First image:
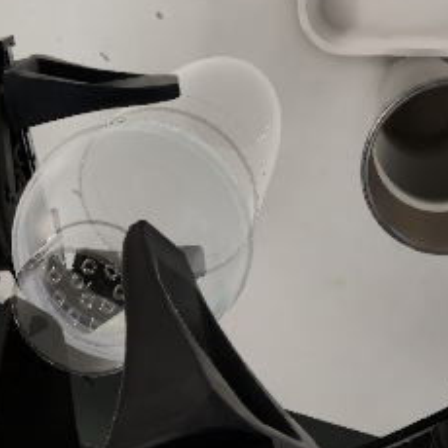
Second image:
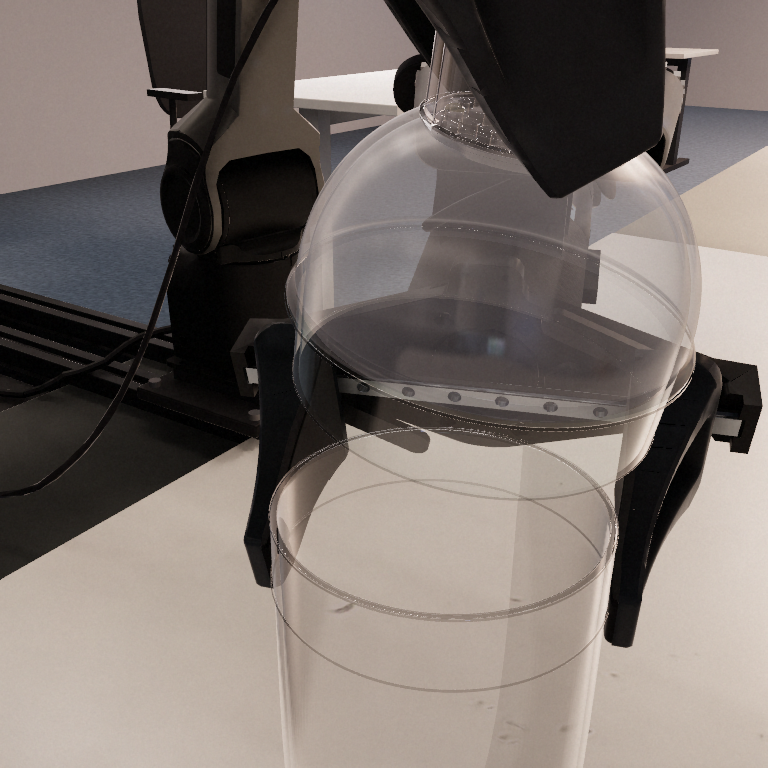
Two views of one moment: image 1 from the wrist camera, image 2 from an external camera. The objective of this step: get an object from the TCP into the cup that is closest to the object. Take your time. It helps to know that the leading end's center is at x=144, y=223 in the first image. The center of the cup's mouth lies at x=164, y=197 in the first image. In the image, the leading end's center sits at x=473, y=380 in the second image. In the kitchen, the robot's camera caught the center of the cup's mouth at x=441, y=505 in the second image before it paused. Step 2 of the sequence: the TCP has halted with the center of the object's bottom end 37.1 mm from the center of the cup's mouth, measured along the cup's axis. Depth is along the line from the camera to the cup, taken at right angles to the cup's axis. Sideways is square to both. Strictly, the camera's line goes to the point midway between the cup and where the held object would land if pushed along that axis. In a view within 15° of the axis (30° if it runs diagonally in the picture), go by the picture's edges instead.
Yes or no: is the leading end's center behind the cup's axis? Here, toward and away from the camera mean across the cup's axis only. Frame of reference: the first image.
no

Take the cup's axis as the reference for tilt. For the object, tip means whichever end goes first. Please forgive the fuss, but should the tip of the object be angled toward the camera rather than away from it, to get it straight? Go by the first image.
Yes

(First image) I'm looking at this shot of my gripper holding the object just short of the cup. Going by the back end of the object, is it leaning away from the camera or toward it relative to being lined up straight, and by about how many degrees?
Toward the camera, 11°
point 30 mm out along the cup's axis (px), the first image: x=142, y=229
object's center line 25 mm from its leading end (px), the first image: x=127, y=246
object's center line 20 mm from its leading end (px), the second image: x=490, y=301
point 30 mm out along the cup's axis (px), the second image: x=446, y=396
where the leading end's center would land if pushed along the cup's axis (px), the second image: x=465, y=519
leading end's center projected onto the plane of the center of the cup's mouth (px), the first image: x=172, y=184

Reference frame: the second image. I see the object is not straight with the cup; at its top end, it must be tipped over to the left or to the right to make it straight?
It must be tipped to the left.

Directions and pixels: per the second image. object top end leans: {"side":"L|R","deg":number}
{"side":"R","deg":8}

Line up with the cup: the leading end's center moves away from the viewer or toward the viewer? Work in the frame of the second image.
away
